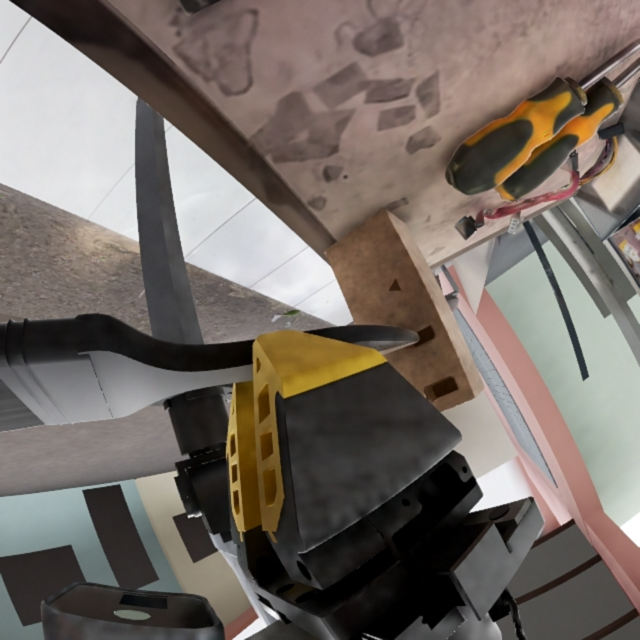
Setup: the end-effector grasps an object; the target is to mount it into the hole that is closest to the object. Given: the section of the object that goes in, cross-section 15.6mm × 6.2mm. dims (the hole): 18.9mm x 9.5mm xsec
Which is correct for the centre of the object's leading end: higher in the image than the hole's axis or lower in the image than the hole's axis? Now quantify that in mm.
0.1 mm lower
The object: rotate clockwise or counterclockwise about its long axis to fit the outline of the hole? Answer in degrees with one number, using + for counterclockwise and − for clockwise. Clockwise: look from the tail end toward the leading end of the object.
-6
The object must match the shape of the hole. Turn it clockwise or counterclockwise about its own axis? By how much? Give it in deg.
6 deg clockwise
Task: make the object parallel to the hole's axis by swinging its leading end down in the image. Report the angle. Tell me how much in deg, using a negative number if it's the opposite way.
4
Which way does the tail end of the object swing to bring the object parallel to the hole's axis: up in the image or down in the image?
Up
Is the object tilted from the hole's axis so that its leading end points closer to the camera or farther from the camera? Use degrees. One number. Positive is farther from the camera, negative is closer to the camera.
-20
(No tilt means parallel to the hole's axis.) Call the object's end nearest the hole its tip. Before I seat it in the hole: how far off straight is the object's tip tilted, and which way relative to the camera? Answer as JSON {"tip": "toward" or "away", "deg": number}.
{"tip": "toward", "deg": 20}
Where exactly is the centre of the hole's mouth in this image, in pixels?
x=418, y=336
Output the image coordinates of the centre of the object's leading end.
x=416, y=336
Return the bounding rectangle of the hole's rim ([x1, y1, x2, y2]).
[400, 320, 436, 351]
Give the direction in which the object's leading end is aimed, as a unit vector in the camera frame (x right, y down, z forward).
[0.83, -0.07, 0.55]
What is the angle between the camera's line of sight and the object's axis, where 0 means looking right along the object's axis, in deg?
40
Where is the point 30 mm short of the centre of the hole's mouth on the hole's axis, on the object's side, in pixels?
x=396, y=337
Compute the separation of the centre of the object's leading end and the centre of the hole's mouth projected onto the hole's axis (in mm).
2.3
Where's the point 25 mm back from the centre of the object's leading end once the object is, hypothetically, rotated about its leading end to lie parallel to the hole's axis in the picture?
x=399, y=337
